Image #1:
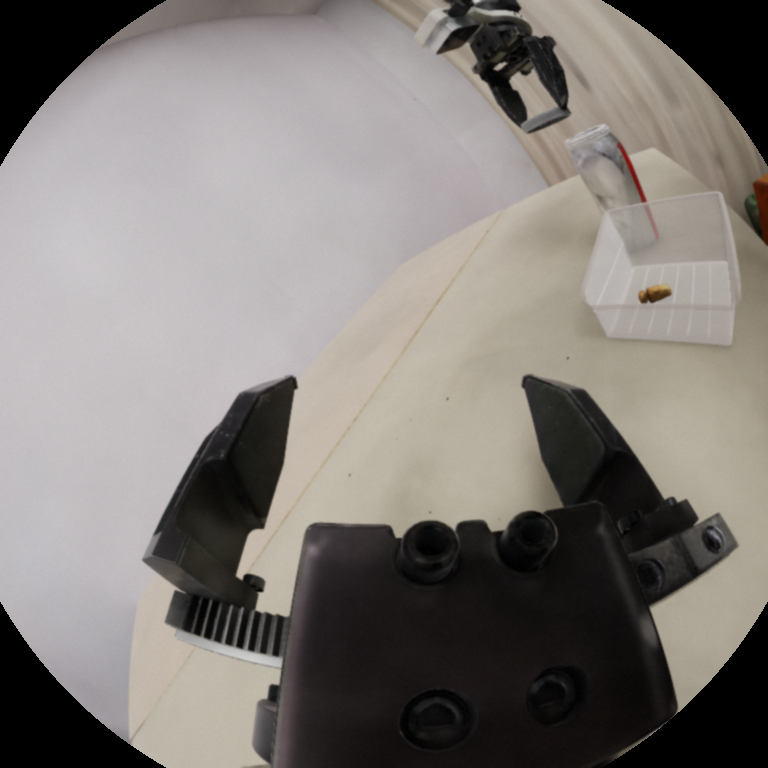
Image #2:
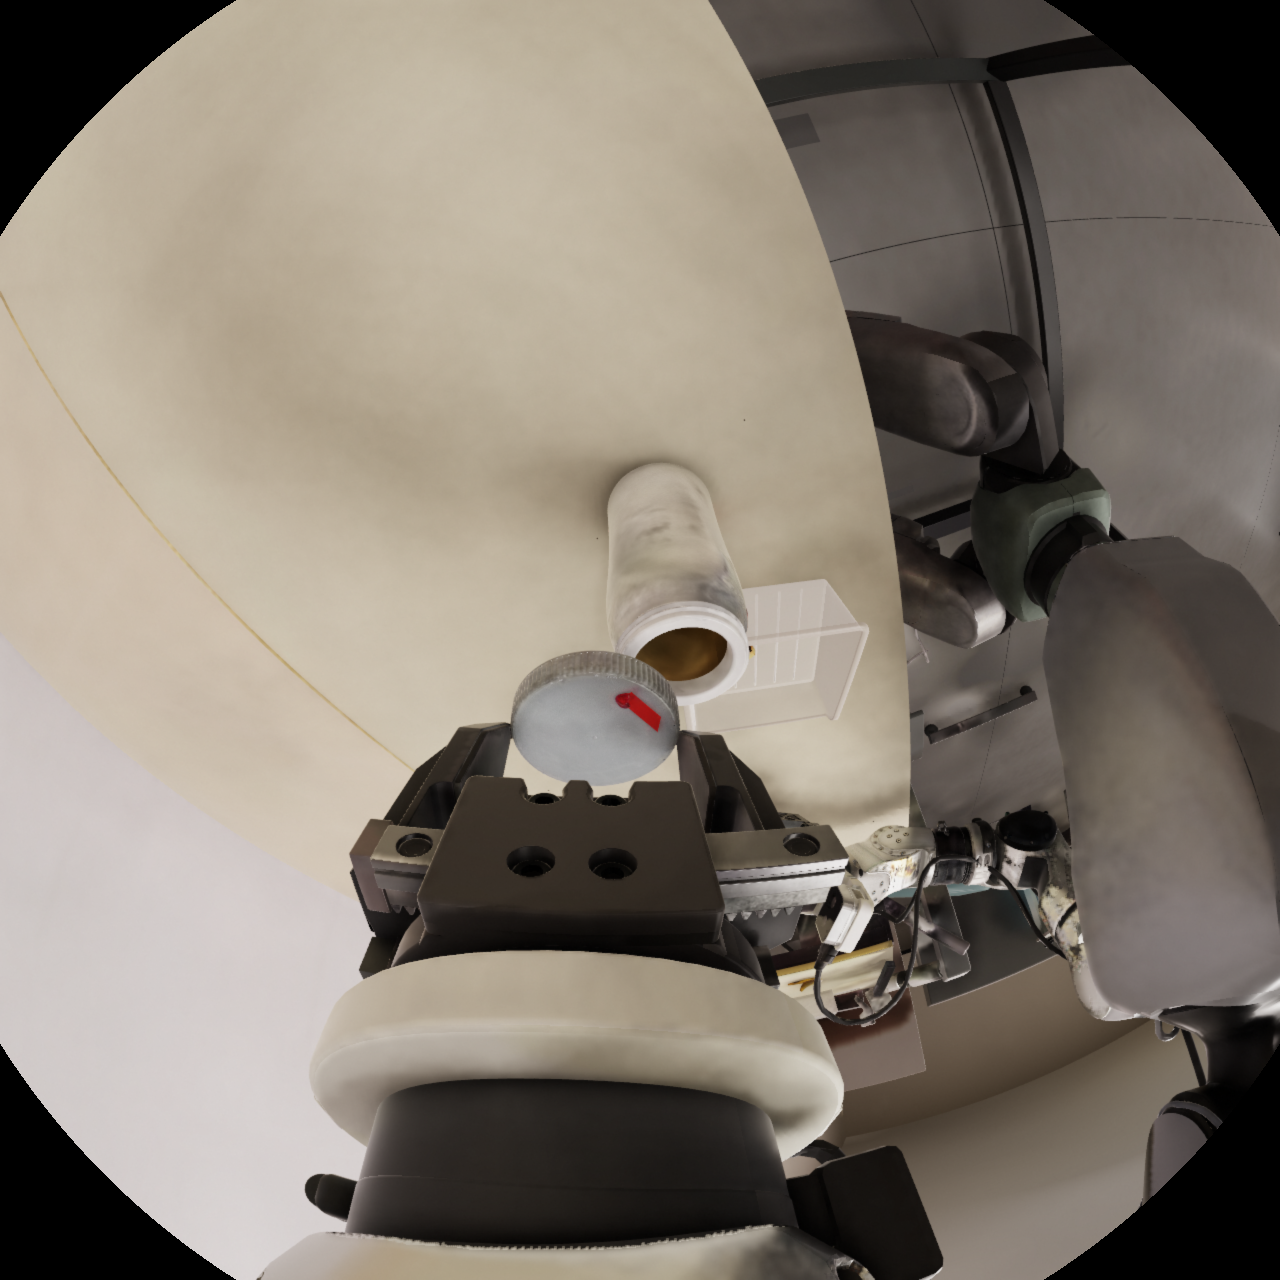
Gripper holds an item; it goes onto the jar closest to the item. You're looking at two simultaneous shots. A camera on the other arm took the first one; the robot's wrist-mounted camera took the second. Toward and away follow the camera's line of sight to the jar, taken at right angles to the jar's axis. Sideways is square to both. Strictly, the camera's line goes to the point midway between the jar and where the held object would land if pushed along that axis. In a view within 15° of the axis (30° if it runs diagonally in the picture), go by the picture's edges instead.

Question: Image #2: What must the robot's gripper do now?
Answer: Tilt the item's rear end 6 degrees away from the camera, pivoting on its leading end. Move the item 29 mm right and 2 mm away from the camera. Then push it straight on.
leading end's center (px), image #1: (548, 124)
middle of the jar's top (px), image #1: (584, 132)
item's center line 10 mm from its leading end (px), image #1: (542, 114)
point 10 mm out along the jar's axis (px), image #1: (578, 122)
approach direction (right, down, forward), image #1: [0.63, 0.67, 0.38]
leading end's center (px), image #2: (595, 714)
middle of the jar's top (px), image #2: (683, 665)
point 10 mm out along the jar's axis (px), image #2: (686, 687)
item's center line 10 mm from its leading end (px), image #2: (594, 738)
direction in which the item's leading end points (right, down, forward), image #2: [-0.05, -0.60, 0.80]
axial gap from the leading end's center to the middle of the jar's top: 20 mm
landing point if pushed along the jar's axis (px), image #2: (596, 667)
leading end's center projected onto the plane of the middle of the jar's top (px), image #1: (560, 142)
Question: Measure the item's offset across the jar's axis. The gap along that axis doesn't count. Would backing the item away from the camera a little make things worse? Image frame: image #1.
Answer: Yes
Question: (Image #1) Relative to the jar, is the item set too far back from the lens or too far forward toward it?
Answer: Too far back from the lens, 14 mm.
